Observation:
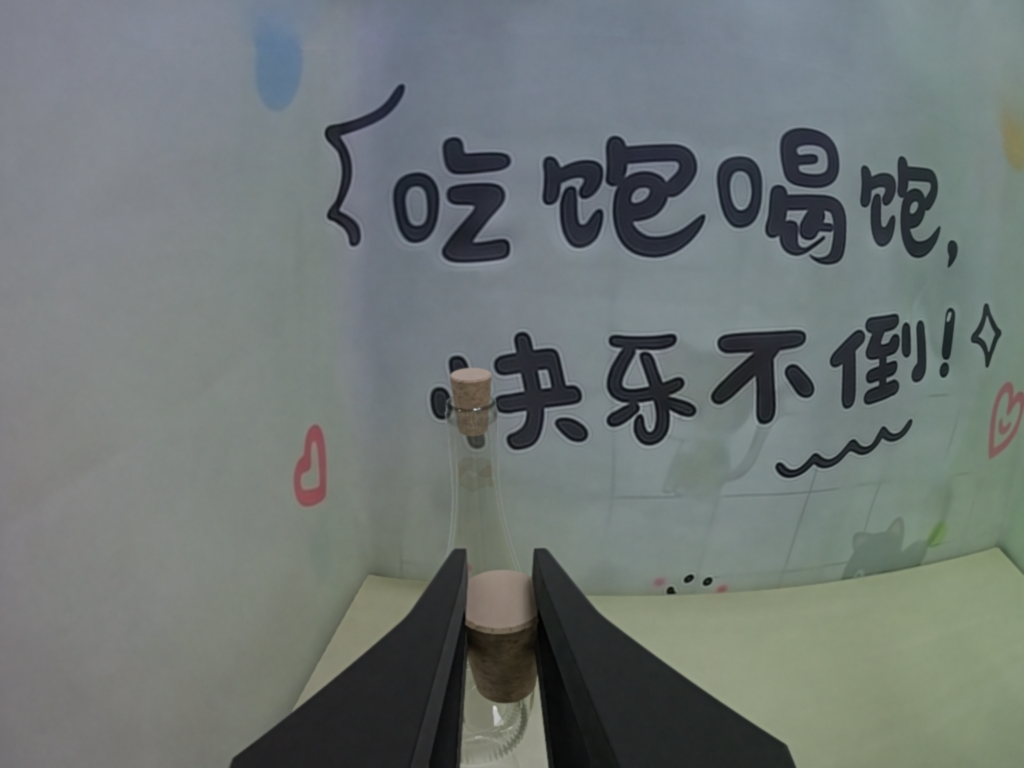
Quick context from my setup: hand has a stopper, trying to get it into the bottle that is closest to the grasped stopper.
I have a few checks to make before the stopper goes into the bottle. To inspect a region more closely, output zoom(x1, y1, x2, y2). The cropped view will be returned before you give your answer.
zoom(360, 528, 600, 768)
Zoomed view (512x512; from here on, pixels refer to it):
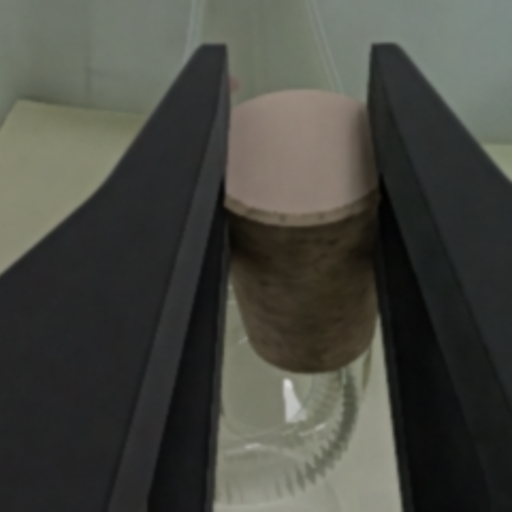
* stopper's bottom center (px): (311, 328)
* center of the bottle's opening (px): (232, 363)
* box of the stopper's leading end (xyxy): [245, 282, 376, 378]
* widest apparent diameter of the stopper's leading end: 131 px
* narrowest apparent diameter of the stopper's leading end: 96 px
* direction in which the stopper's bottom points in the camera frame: [0.03, 0.96, 0.26]
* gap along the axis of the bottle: 1.4 mm
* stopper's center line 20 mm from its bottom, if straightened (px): (306, 238)
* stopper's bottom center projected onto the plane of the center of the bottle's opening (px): (311, 334)
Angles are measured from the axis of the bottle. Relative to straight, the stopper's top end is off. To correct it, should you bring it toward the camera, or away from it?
toward
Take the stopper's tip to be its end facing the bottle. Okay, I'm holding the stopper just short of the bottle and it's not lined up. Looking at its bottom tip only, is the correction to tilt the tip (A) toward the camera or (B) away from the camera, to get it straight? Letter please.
B
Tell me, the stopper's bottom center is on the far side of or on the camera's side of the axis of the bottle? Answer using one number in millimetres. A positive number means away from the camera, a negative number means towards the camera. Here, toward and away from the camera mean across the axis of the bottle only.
3.8
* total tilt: 4 degrees
